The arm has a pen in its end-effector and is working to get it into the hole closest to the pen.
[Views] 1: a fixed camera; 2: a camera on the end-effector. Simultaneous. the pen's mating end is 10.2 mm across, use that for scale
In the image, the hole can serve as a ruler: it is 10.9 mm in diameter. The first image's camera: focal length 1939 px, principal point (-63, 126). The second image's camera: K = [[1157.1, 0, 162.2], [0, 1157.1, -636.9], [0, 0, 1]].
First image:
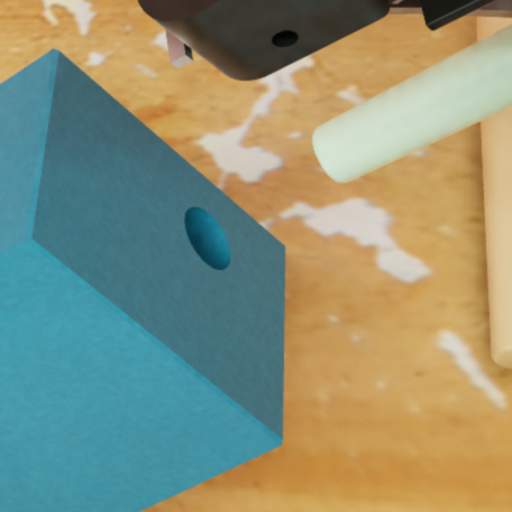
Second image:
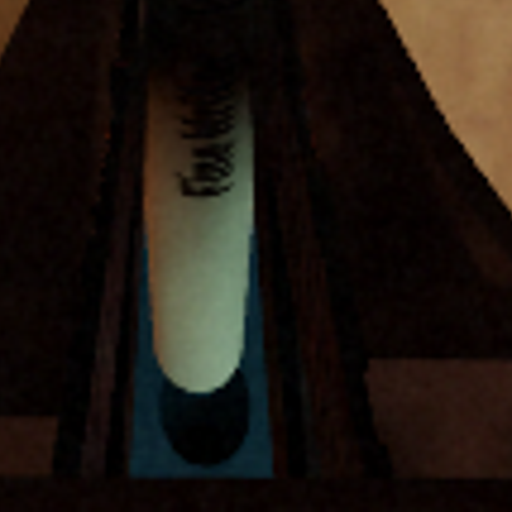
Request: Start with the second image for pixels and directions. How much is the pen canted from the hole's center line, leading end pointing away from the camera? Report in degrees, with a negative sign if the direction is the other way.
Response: -4
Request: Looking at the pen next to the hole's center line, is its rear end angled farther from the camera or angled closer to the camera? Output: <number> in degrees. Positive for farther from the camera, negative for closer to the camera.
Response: 4
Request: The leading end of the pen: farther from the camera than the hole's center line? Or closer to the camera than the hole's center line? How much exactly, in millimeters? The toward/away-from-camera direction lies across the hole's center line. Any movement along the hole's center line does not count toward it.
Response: closer, 2.0 mm
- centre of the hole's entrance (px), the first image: (207, 238)
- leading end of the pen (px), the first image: (326, 157)
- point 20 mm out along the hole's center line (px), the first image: (309, 181)
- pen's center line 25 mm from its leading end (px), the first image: (475, 83)
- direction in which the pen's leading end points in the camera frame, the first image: [-0.74, 0.43, 0.52]
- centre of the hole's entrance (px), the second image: (205, 405)
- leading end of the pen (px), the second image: (198, 342)
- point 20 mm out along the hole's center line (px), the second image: (205, 338)
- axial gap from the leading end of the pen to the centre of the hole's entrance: 24.9 mm
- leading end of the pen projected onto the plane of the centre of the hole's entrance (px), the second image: (198, 426)
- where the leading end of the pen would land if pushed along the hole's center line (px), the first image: (199, 229)
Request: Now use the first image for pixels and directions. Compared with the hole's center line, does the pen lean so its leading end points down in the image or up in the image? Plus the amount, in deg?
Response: up, 3°
